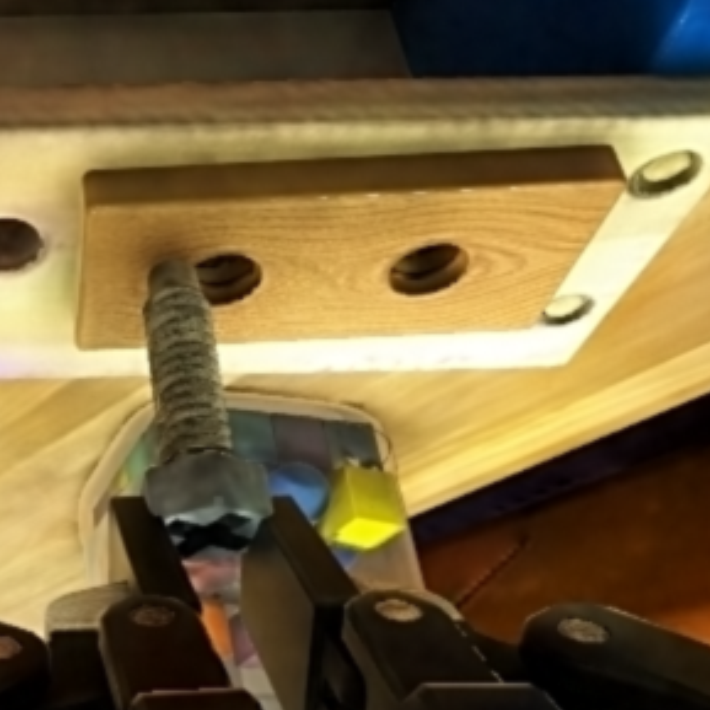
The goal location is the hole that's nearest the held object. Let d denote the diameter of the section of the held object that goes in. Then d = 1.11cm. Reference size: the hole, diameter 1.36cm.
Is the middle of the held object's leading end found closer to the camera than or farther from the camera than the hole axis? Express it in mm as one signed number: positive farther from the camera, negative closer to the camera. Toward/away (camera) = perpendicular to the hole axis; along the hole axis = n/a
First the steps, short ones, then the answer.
Leading end at (171, 273), hole at (222, 281)
Gap along the axis ≈ 1.9 mm
Pushed straight in, it lands at (169, 264)
Its miss has a component of 26.5 px closer to the camera
Scale that way ≈ 3.6 px/mm
Offset = 26.5 / 3.6 = 7.4 mm
Final answer: -7.4
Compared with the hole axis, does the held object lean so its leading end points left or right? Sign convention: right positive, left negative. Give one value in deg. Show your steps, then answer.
Leading end at (171, 273)
50 mm back along its center line: (205, 531)
If it were straight, that would be at (210, 531)
The difference has a component of 4.5 px left
At about 6.77 px/mm, that's 4.5 / 6.77 = 0.7 mm
Its rear end leans asin(0.7 / 50) = 1° that way, so its leading end points right
Final answer: +1
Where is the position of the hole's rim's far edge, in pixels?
(225, 304)
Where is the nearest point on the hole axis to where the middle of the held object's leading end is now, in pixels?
(223, 289)
